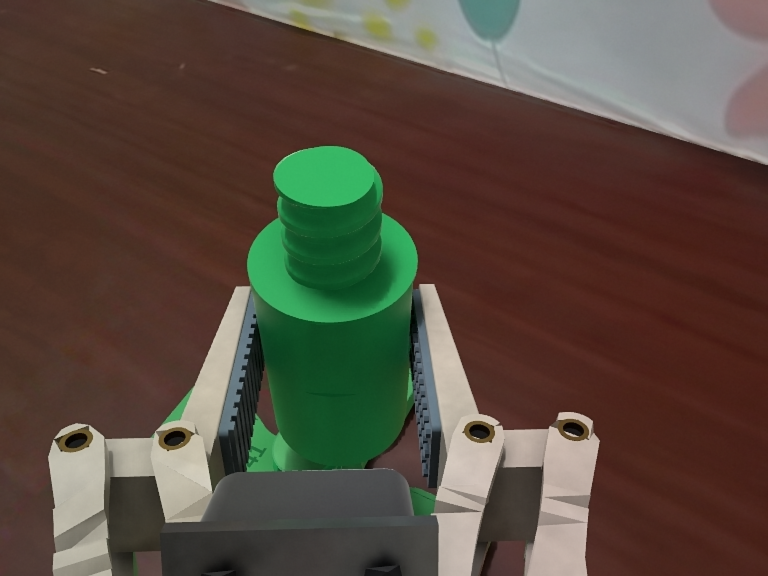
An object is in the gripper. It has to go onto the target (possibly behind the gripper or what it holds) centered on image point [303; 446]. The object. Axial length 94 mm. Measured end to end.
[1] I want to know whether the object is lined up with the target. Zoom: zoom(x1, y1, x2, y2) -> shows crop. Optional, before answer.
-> zoom(200, 180, 500, 480)
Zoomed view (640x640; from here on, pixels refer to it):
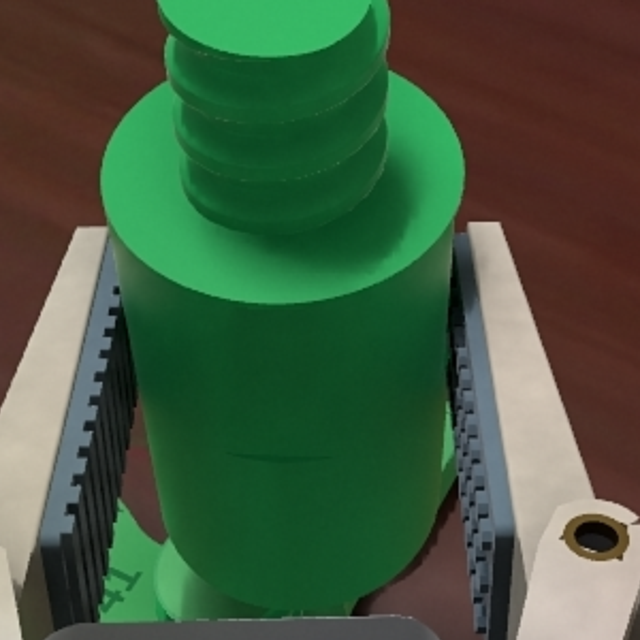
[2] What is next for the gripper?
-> Move the object 14 mm left and 1 mm to the near side. Then slide it straight on.
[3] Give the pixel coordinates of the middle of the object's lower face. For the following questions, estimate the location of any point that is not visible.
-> [300, 483]
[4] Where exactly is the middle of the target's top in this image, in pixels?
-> [221, 568]
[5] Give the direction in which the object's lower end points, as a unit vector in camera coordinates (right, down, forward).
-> [-0.02, 0.68, 0.73]
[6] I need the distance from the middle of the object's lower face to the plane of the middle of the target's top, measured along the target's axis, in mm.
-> 19
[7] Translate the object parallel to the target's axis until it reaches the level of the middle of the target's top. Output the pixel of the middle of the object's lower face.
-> [307, 549]
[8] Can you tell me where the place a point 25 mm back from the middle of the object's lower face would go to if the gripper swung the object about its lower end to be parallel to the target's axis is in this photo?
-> [290, 382]
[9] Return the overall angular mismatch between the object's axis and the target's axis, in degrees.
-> 2
